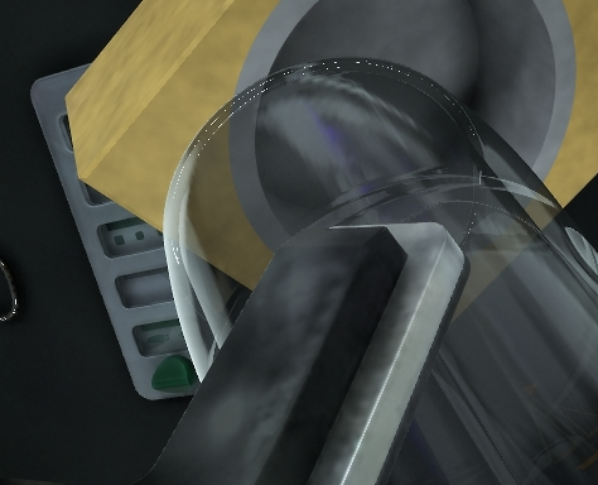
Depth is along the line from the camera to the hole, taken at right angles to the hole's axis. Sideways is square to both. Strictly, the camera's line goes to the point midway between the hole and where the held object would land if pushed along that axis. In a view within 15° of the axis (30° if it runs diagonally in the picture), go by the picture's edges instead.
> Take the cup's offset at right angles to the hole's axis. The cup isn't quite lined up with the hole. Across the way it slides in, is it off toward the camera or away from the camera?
toward
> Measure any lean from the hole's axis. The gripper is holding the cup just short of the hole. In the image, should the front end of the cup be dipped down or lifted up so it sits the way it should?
down
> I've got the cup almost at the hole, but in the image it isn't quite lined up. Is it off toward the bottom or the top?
bottom
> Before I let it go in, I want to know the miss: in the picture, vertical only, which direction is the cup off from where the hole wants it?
Down
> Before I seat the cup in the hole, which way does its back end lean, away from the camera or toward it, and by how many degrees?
Toward the camera, by 2 degrees.
